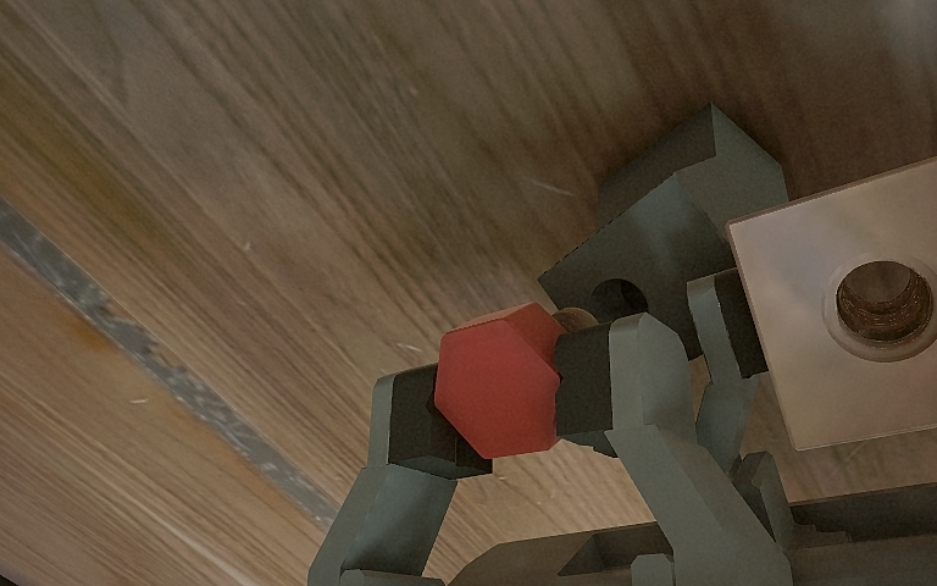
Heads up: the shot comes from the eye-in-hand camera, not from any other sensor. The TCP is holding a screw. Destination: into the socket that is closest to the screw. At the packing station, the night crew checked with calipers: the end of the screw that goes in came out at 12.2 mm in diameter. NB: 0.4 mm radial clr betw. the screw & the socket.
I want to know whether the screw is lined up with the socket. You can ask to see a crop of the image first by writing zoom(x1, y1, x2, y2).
zoom(440, 240, 670, 470)
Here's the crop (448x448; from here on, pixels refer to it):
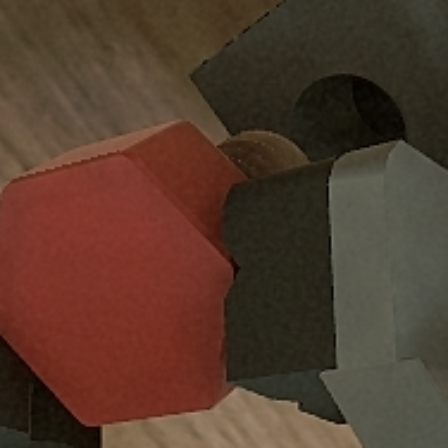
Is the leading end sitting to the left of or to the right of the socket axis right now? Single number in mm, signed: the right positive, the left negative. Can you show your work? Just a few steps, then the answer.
Leading end at [266, 186], socket at [347, 133]
Gap along the axis ≈ 14.8 mm
Pushed straight in, it lands at [318, 148]
Its miss has a component of 28.0 px to the left
Scale that way ≈ 8.9 px/mm
Offset = 28.0 / 8.9 = 3.1 mm
=> -3.1
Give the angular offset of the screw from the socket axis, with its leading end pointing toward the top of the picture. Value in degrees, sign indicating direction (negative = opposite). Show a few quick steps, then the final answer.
Leading end at [266, 186]
30 mm back along its center line: [123, 282]
If it were straight, that would be at [132, 284]
The difference has a component of 0.4 px toward the top of the picture
At about 10.97 px/mm, that's 0.4 / 10.97 = 0.0 mm
Its tail end leans asin(0.0 / 30) = 0° that way
=> 0
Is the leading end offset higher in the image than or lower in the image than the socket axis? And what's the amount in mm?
2.2 mm lower
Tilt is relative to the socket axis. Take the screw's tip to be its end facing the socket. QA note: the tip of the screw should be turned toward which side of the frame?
Left
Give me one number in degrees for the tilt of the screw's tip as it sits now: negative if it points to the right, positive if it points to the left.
-2°
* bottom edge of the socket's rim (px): [344, 190]
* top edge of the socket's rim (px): [350, 74]
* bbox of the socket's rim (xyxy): [290, 74, 406, 191]
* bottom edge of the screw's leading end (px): [264, 242]
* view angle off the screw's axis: 29 deg
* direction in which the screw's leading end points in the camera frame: [0.52, -0.23, 0.82]
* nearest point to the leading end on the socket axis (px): [297, 170]
